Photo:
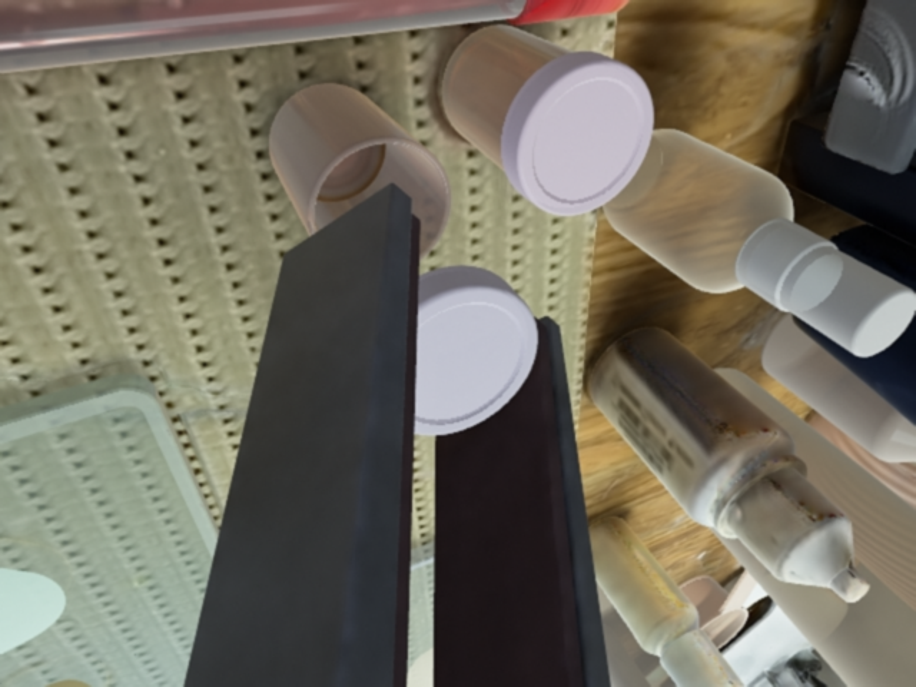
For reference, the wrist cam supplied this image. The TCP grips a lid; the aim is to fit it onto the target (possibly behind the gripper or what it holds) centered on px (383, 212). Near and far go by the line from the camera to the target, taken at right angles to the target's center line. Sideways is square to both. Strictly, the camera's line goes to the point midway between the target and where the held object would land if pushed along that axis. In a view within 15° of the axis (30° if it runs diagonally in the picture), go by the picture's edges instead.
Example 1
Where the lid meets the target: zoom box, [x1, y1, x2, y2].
[170, 20, 600, 450]
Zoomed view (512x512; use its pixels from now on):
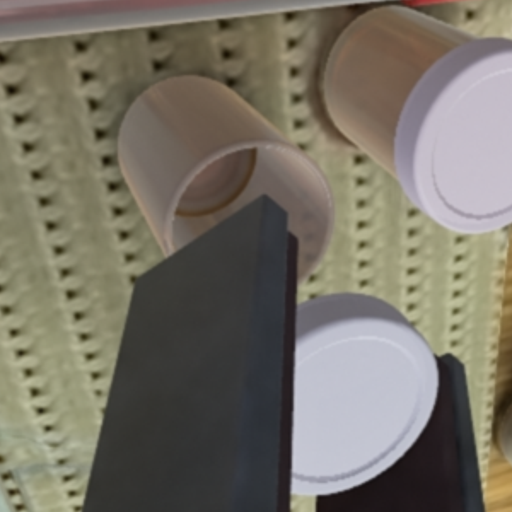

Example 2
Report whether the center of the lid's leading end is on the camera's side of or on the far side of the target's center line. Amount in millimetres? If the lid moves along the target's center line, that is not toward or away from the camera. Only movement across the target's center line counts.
11.7 mm to the far side

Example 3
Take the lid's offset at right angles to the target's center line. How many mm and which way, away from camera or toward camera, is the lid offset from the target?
11.7 mm away from the camera.

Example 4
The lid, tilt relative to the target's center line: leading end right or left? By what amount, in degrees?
0.5° left

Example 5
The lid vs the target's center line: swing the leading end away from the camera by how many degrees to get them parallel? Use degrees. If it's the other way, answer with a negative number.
0.0
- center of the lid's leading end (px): x=325, y=385
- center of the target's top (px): x=253, y=229
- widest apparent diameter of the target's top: 180 px
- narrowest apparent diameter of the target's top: 160 px
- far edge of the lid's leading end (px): x=369, y=441
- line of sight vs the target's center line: 29.8°
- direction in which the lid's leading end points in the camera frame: [-0.41, -0.54, 0.74]
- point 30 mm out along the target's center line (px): x=358, y=360
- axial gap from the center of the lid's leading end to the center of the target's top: 16.9 mm
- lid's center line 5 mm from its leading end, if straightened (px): x=343, y=410
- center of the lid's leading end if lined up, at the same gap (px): x=305, y=294
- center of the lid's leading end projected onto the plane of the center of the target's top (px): x=274, y=314
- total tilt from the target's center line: 0.5°
